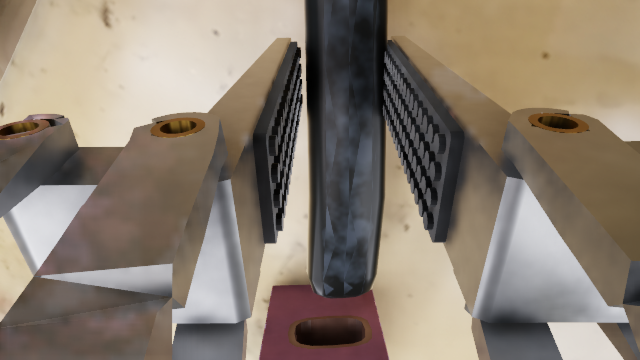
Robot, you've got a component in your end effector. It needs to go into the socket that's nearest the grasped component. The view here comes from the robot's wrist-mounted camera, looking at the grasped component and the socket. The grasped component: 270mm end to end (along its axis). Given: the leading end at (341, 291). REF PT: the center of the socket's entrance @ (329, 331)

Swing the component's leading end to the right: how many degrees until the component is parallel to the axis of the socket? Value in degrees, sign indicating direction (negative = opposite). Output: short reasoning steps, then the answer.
Leading end at (341, 291)
50 mm back along its center line: (342, 168)
If it were straight, that would be at (340, 164)
The difference has a component of 1.6 px to the right
At about 2.98 px/mm, that's 1.6 / 2.98 = 0.5 mm
Its rear end leans asin(0.5 / 50) = 1° that way, so its leading end points to the left
Answer: 1
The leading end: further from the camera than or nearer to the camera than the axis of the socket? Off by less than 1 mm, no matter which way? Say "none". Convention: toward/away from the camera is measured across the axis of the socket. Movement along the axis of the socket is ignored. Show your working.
Leading end at (341, 291), socket at (329, 331)
Gap along the axis ≈ 15.5 mm
Pushed straight in, it lands at (341, 325)
Its miss has a component of 5.3 px further from the camera
Scale that way ≈ 1.71 px/mm
Offset = 5.3 / 1.71 = 3.1 mm
Answer: further
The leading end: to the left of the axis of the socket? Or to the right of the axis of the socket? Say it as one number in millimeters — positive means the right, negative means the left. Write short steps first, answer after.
Leading end at (341, 291), socket at (329, 331)
Gap along the axis ≈ 15.5 mm
Pushed straight in, it lands at (341, 325)
Its miss has a component of 11.8 px to the right
Scale that way ≈ 2.57 px/mm
Offset = 11.8 / 2.57 = 4.6 mm
Answer: 4.6
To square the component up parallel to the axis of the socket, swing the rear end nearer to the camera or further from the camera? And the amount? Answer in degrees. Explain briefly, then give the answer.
If it were straight, the component would be seen about 56° from end-on
It's seen about 52° from end-on
Its rear end leans 56 - 52 = 4° nearer to the camera, so its leading end points further from the camera
Answer: further, 4°
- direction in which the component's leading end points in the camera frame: [0.01, 0.93, 0.38]
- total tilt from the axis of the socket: 5°
